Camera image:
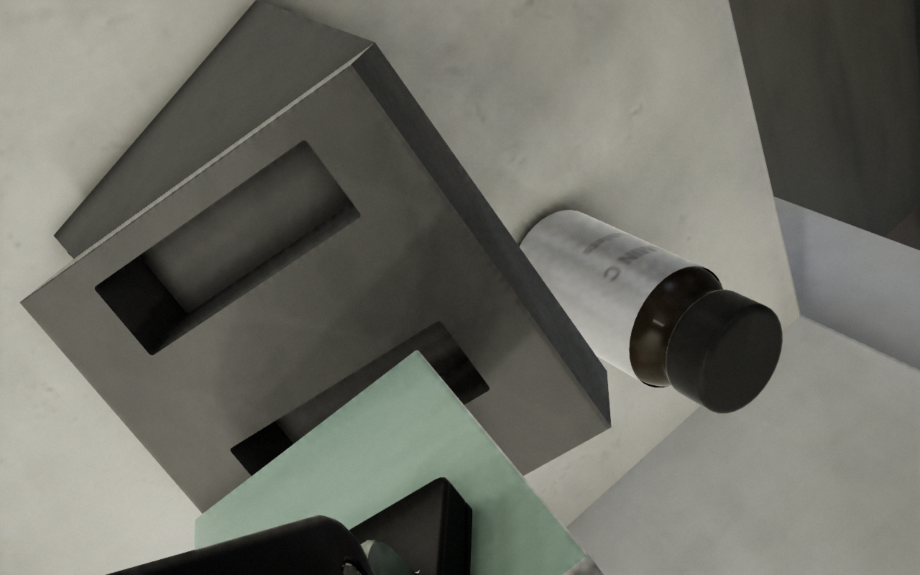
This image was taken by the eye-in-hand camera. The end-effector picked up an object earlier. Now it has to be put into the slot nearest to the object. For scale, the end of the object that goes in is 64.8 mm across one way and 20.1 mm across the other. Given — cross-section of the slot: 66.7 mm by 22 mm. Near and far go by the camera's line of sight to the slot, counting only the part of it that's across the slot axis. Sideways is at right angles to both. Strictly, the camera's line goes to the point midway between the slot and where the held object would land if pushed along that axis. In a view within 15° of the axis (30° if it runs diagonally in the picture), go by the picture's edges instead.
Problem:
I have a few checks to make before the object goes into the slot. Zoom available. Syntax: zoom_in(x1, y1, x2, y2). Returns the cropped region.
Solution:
zoom_in(80, 5, 650, 575)
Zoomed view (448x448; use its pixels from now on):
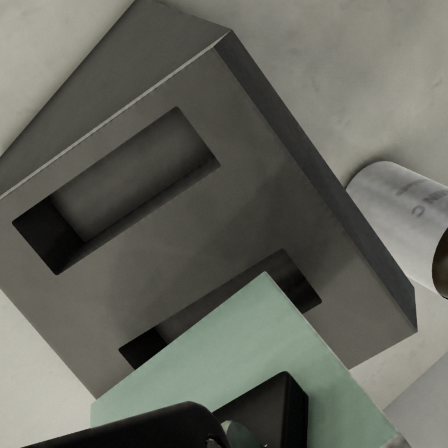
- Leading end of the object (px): [198, 361]
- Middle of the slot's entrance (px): [217, 326]
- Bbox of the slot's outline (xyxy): [117, 247, 323, 398]
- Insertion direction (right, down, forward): [0.09, -0.36, 0.93]
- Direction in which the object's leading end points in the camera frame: [-0.22, -0.17, 0.96]
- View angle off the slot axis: 30°
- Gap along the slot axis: 19.4 mm
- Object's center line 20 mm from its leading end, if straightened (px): [183, 398]
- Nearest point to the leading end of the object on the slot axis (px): [206, 357]
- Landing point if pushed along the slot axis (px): [210, 330]
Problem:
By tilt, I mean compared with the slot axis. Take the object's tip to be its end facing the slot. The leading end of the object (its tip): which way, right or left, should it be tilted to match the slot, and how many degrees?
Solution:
Right, 13°
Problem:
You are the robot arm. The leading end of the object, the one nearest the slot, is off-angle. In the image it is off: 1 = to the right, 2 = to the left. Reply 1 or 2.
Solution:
2
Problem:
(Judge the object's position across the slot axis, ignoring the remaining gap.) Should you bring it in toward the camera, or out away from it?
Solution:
In toward the camera
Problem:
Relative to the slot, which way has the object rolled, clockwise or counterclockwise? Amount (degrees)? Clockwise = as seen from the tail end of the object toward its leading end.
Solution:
0°
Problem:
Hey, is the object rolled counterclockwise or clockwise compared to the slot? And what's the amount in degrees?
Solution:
0°
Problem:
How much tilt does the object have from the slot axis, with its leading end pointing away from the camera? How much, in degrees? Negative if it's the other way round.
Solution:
17
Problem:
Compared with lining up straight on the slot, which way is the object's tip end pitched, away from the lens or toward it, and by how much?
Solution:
Away from the lens, 17°
